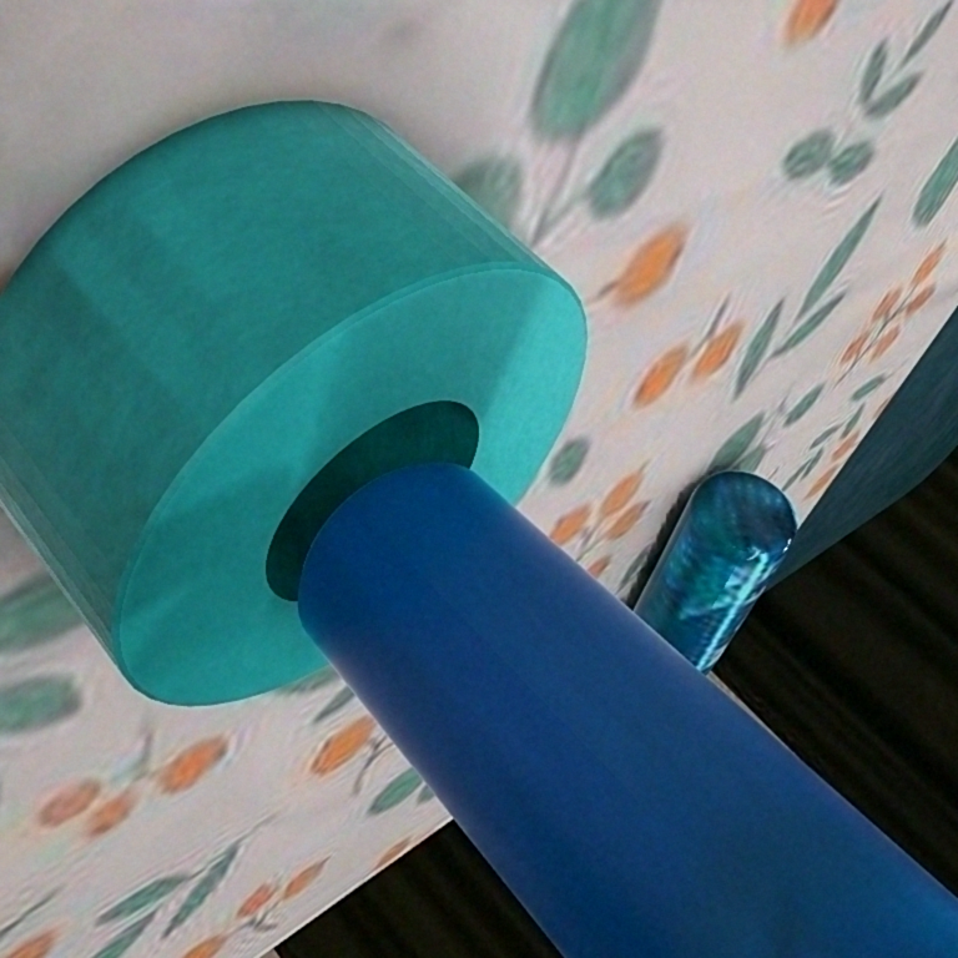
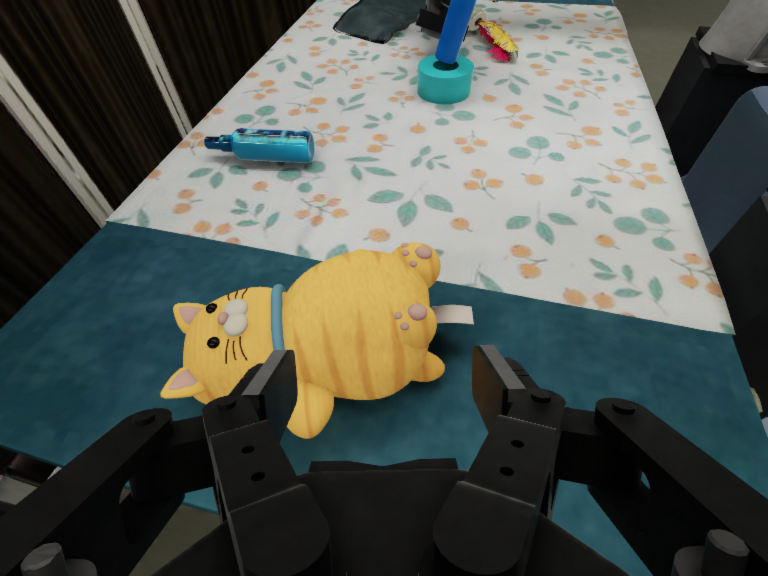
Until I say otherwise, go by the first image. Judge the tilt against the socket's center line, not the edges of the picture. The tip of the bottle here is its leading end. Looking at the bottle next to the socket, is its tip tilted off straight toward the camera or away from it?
Its tip is tilted off away from the camera.
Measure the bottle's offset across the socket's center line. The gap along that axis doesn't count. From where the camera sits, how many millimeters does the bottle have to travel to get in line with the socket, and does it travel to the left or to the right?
3.2 mm, to the right
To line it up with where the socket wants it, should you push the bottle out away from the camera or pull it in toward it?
Pull in
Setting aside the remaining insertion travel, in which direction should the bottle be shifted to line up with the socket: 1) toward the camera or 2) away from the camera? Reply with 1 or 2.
1
